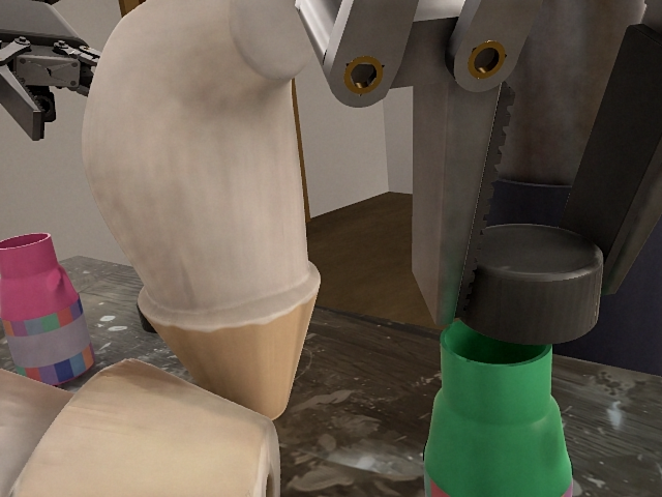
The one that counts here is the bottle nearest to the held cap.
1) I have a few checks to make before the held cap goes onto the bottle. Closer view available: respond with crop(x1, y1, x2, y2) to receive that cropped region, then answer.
crop(372, 150, 662, 440)
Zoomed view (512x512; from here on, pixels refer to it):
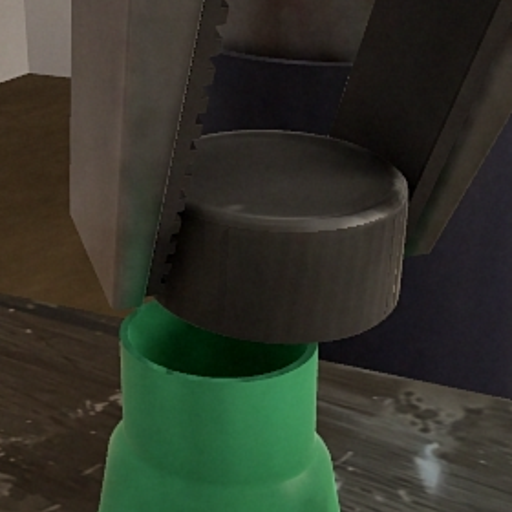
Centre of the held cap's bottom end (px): (265, 278)

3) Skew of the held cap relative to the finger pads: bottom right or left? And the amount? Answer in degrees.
Left, 1 degree
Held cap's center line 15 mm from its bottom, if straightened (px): (266, 183)
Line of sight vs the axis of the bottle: 62 degrees
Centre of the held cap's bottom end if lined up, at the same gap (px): (215, 292)
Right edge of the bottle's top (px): (319, 338)
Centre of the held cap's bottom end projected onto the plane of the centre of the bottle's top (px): (265, 319)
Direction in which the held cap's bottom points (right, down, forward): [0.08, 0.92, 0.38]
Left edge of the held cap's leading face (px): (143, 270)
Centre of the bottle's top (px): (216, 333)

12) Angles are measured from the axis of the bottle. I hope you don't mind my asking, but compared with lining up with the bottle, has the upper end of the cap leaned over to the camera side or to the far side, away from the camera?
Camera side

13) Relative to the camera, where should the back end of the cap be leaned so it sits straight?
Away from the camera

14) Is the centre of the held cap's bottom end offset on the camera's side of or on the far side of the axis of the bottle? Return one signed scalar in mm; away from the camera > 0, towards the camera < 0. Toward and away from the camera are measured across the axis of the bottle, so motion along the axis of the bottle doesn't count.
5.2

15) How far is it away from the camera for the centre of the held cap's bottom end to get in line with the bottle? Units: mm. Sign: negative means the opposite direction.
-5.2

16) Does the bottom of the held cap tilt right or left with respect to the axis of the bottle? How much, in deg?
Left, 2 degrees

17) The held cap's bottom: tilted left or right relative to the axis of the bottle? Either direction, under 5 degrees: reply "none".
none
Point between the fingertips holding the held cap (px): (246, 224)
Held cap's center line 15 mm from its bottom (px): (271, 186)
